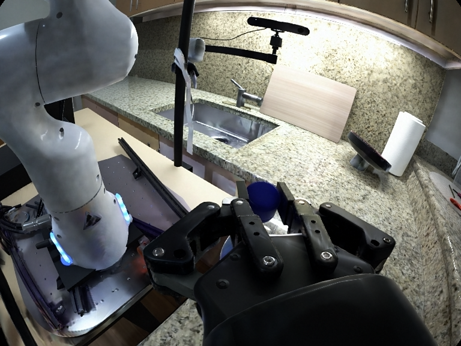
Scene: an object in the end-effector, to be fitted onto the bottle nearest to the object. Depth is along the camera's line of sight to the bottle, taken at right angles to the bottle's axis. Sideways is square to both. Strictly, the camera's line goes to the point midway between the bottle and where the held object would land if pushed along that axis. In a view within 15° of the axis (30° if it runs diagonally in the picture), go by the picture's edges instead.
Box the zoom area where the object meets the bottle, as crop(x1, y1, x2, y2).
crop(200, 150, 300, 250)
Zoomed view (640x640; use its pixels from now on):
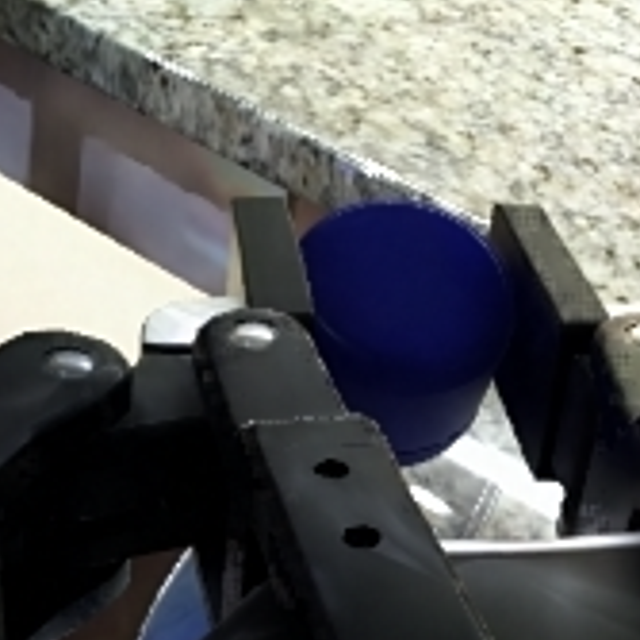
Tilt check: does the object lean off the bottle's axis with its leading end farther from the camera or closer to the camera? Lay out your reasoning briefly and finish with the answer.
If it were straight, the object would be seen about 47° from end-on
It's seen about 35° from end-on
Its tail end leans 47 - 35 = 12° closer to the camera, so its leading end points farther from the camera
Final answer: farther
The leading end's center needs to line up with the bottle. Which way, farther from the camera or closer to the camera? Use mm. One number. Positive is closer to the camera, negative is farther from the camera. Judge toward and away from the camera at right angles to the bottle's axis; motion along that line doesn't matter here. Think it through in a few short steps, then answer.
Leading end at (377, 375), bottle at (417, 468)
Gap along the axis ≈ 13.6 mm
Pushed straight on, it lands at (356, 439)
Its miss has a component of 7.1 px farther from the camera
Scale that way ≈ 5.01 px/mm
Offset = 7.1 / 5.01 = 1.4 mm
Final answer: 1.4
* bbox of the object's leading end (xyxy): [271, 289, 482, 469]
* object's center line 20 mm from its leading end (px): (402, 288)
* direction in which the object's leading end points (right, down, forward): [-0.04, 0.69, 0.73]
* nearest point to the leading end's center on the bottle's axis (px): (442, 404)
